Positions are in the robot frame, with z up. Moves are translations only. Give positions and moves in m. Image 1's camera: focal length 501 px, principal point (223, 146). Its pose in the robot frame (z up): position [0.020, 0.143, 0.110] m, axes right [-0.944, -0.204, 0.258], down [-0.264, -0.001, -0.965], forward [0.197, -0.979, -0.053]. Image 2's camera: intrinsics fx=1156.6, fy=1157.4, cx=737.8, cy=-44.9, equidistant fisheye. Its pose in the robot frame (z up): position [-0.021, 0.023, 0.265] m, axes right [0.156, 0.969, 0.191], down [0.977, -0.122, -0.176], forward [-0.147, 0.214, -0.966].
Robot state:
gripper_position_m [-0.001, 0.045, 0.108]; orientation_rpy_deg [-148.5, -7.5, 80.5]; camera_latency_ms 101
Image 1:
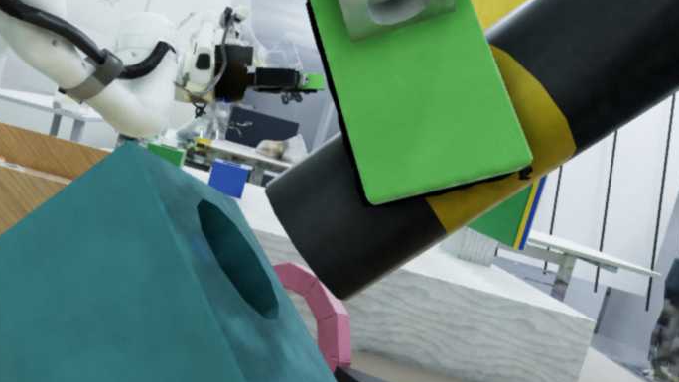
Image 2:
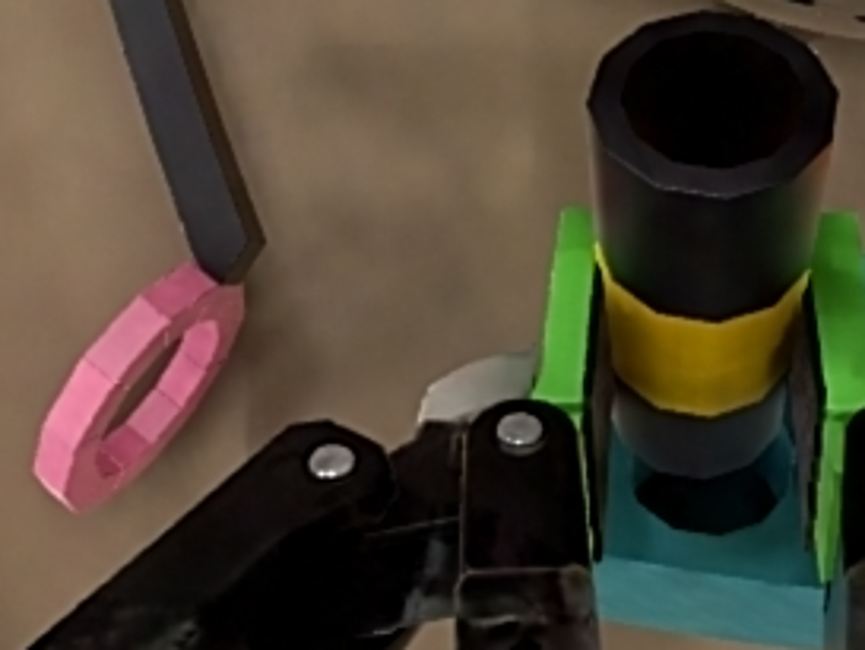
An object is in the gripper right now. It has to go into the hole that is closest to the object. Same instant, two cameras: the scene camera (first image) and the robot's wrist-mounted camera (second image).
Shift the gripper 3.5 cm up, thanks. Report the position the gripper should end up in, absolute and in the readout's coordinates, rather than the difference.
[-0.001, 0.045, 0.143]
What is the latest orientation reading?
[-148.5, -7.5, 80.5]
